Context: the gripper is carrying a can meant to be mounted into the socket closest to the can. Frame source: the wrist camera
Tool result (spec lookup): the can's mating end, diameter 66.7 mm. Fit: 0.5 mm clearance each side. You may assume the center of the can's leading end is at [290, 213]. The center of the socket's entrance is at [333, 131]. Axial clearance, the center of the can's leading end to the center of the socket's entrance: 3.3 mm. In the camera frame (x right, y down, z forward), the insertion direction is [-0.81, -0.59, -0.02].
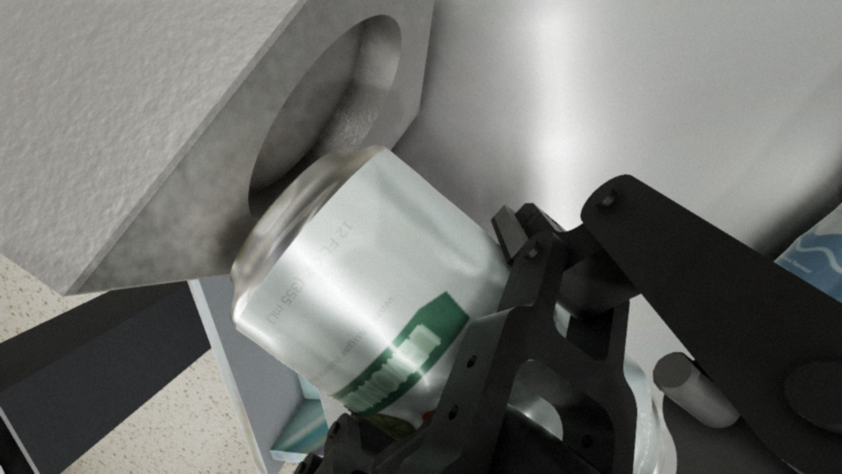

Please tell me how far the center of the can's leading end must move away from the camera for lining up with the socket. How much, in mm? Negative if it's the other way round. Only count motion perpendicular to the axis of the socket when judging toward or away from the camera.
-3

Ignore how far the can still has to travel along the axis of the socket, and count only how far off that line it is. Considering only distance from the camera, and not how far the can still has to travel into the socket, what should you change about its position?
Move it closer to the camera

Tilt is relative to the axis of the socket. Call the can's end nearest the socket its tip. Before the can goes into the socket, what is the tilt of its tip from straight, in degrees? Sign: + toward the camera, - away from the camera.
+4°

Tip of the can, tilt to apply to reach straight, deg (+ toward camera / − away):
-4°

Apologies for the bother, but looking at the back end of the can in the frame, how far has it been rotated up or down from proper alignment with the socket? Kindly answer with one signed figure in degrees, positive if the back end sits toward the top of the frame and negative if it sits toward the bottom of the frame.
-3°

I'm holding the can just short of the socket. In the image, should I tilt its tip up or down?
Down
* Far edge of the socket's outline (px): [351, 157]
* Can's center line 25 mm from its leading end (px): [356, 266]
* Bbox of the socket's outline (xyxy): [248, 14, 401, 224]
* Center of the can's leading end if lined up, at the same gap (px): [342, 137]
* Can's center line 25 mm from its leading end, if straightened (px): [359, 262]
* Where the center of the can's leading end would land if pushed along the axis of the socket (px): [281, 207]
